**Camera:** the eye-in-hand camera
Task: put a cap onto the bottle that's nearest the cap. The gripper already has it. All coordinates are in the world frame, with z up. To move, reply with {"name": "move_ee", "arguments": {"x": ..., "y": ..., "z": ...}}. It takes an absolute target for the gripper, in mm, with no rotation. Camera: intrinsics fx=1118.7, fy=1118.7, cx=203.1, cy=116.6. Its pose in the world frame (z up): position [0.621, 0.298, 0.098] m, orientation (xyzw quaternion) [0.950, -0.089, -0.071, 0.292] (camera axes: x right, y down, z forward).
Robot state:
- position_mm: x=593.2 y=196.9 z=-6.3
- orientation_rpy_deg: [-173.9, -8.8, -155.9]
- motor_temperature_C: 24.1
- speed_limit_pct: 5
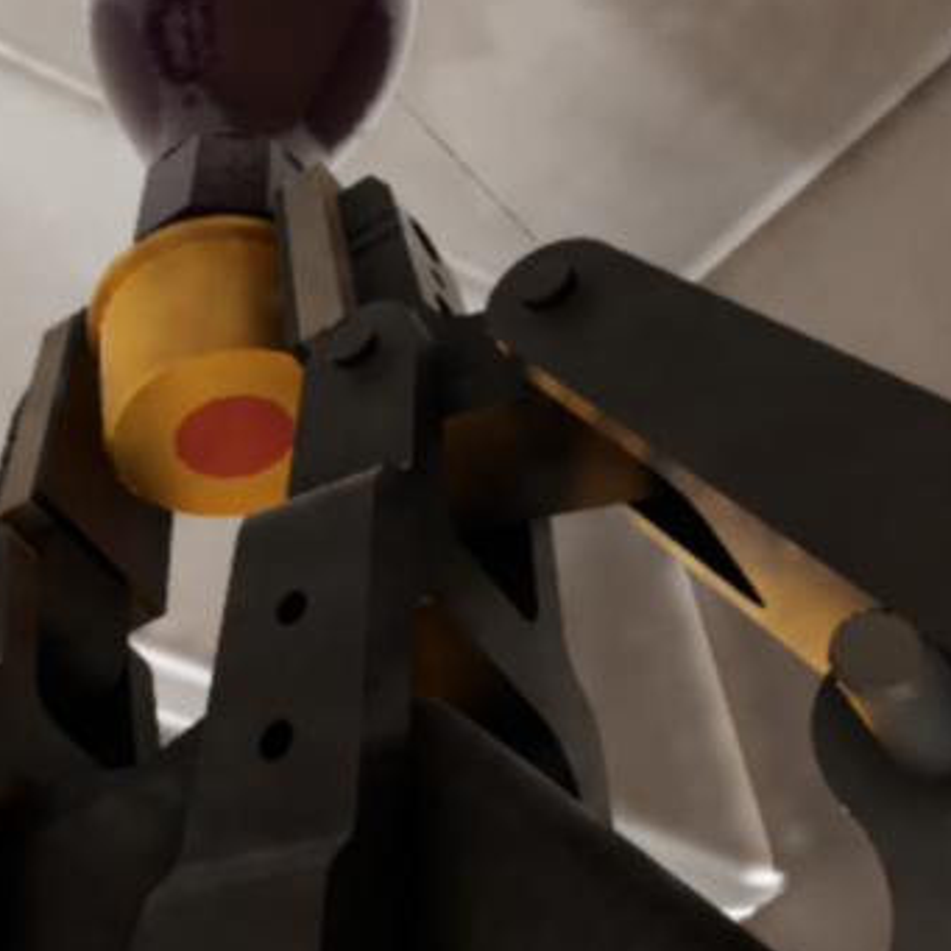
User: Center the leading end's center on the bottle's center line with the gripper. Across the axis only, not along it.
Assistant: {"name": "move_ee", "arguments": {"x": 593.7, "y": 197.0, "z": -6.3}}
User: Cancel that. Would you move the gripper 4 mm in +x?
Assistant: {"name": "move_ee", "arguments": {"x": 597.2, "y": 196.9, "z": -6.3}}
